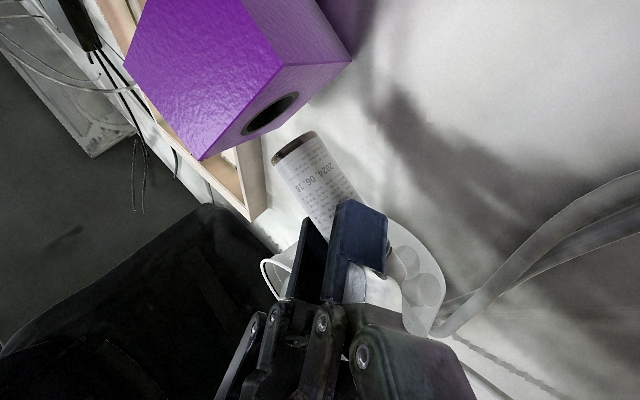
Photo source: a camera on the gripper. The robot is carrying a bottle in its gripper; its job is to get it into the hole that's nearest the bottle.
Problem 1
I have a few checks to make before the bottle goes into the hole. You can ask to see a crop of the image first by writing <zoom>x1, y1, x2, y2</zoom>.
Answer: <zoom>170, 30, 360, 220</zoom>
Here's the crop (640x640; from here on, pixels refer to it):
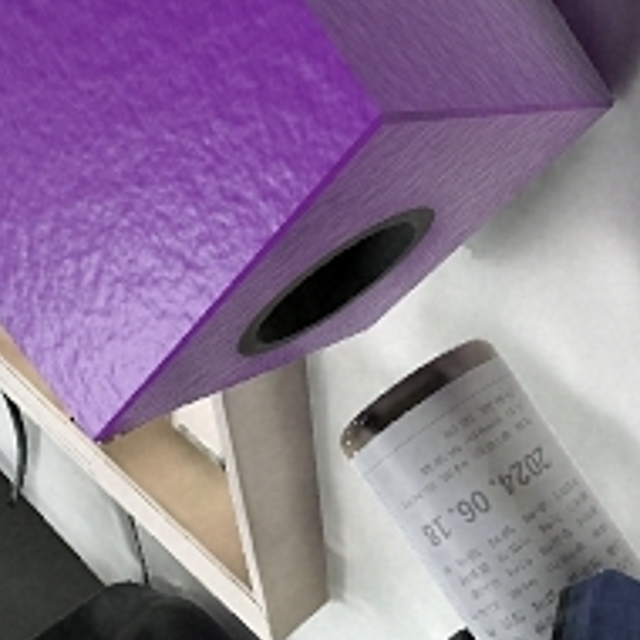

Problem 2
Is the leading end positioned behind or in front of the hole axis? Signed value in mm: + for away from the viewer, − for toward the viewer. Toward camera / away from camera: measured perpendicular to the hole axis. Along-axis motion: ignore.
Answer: -3

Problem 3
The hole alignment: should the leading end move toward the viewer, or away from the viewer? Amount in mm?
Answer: Away, 3 mm

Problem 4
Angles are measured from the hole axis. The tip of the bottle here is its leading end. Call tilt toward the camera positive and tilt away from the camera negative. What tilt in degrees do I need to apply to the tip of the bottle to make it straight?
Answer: +3°

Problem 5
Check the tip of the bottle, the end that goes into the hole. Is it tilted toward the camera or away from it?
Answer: Away from it

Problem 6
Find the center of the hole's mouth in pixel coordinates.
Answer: (337, 284)

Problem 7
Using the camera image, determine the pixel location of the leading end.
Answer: (410, 386)

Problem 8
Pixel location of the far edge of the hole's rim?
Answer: (349, 300)

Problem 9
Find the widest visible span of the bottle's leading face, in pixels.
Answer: 183 px

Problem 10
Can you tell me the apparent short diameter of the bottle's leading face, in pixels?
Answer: 24 px

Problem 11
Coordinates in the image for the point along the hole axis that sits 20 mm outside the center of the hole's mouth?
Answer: (429, 413)

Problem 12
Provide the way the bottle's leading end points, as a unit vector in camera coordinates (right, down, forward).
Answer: [-0.57, -0.82, -0.10]

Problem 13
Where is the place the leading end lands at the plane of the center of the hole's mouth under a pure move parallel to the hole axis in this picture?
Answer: (335, 281)

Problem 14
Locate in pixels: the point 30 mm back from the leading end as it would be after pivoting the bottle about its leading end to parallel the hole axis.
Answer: (542, 574)
